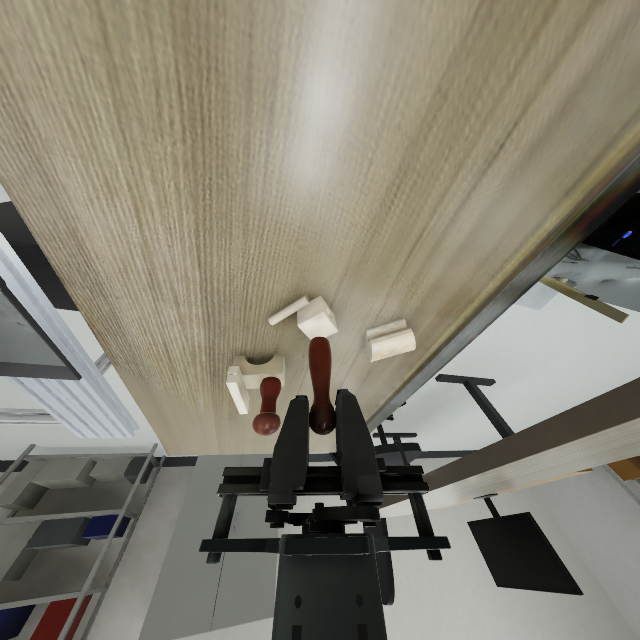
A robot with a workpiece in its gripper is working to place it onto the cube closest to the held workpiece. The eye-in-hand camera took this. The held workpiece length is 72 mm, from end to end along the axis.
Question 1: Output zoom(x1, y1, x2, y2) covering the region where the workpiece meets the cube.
zoom(230, 290, 370, 430)
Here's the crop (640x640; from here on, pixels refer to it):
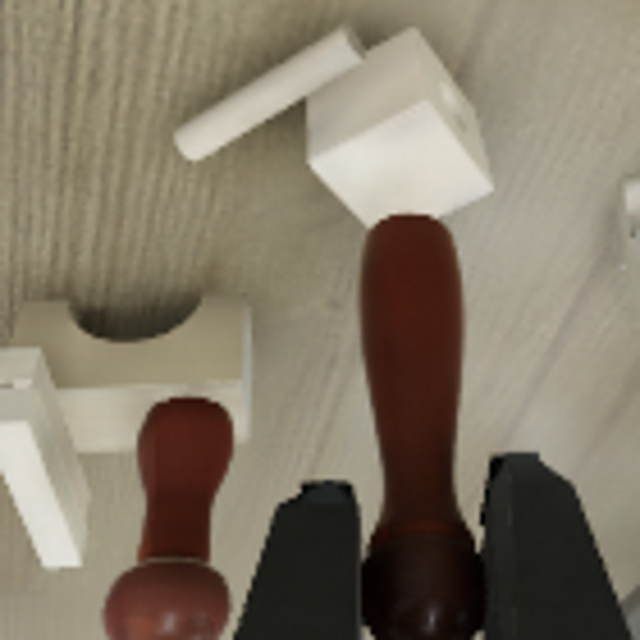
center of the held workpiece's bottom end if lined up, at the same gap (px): (412, 252)
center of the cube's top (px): (403, 179)
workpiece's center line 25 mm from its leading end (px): (413, 353)
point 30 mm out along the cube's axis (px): (417, 290)
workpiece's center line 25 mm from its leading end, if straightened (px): (422, 350)
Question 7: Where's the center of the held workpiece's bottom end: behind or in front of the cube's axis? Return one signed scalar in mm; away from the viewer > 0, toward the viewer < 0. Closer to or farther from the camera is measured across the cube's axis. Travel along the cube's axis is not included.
-3.2
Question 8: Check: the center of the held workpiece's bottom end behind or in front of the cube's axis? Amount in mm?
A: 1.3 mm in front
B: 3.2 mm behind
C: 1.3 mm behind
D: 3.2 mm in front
D
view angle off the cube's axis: 43°
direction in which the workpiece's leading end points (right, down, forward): [-0.03, -0.66, 0.75]
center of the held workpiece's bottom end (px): (408, 241)
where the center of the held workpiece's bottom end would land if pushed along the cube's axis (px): (399, 168)
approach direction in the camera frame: [-0.09, -0.64, 0.76]
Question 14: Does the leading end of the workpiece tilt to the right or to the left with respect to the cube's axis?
right
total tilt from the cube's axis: 4°
